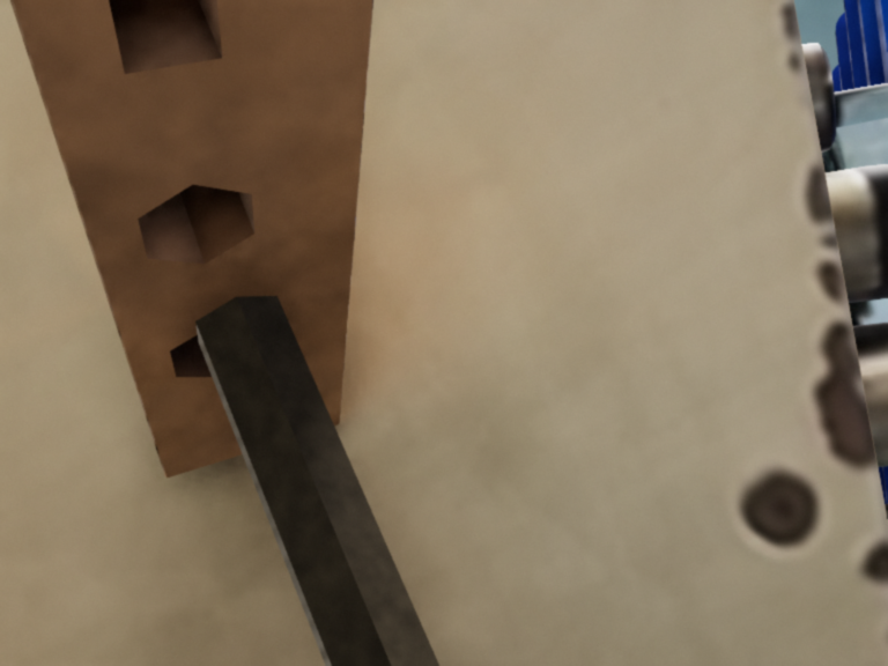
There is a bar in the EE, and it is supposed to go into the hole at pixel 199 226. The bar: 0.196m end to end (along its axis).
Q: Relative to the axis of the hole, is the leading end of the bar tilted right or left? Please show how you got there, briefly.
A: Leading end at (237, 319)
30 mm back along its center line: (346, 581)
If it were straight, that would be at (330, 580)
The difference has a component of 15.3 px right
At about 10.95 px/mm, that's 15.3 / 10.95 = 1.4 mm
Its rear end leans asin(1.4 / 30) = 3° that way, so its leading end points left
=> Left

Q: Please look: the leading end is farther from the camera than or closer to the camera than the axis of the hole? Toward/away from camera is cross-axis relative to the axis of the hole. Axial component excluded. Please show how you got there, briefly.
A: Leading end at (237, 319), hole at (199, 226)
Gap along the axis ≈ 5.9 mm
Pushed straight in, it lands at (222, 277)
Its miss has a component of 55.0 px farther from the camera
Scale that way ≈ 5.84 px/mm
Offset = 55.0 / 5.84 = 9.4 mm
=> Farther

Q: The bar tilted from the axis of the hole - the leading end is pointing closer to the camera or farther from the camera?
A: Closer
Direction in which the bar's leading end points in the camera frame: [-0.43, -0.84, 0.34]
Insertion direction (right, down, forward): [-0.39, -0.80, 0.45]
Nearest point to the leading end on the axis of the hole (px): (215, 271)
